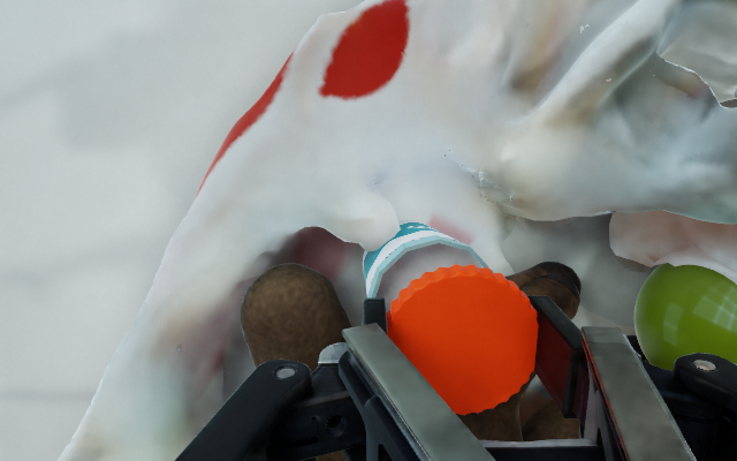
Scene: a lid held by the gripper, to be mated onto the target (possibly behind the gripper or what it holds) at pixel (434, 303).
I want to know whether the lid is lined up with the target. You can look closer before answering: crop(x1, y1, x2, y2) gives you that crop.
crop(300, 201, 560, 461)
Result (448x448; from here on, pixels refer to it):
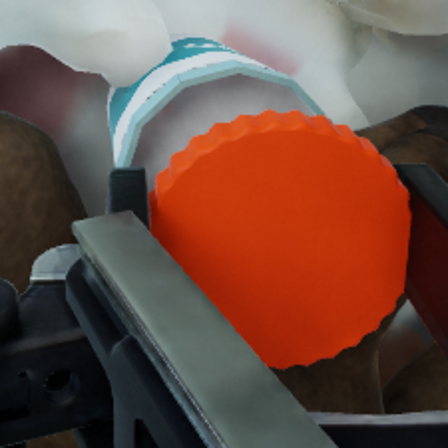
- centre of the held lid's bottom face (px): (272, 233)
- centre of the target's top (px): (232, 176)
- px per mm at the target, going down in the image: 4.7
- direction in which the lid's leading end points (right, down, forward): [-0.01, -0.28, 0.96]
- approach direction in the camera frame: [-0.13, -0.23, 0.96]
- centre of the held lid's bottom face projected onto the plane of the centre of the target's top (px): (258, 213)
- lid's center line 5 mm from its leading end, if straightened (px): (280, 244)

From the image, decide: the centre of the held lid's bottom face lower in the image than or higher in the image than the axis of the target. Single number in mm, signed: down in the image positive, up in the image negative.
8.3

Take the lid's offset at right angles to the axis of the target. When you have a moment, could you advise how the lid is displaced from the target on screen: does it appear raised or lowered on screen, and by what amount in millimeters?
Lowered, 8.3 mm

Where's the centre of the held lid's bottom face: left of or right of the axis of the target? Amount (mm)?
right, 5.7 mm

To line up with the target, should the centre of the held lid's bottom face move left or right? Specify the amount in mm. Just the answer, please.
left, 5.7 mm

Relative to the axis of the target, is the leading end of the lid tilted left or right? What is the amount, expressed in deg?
right, 7°
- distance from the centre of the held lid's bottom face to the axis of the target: 10.1 mm
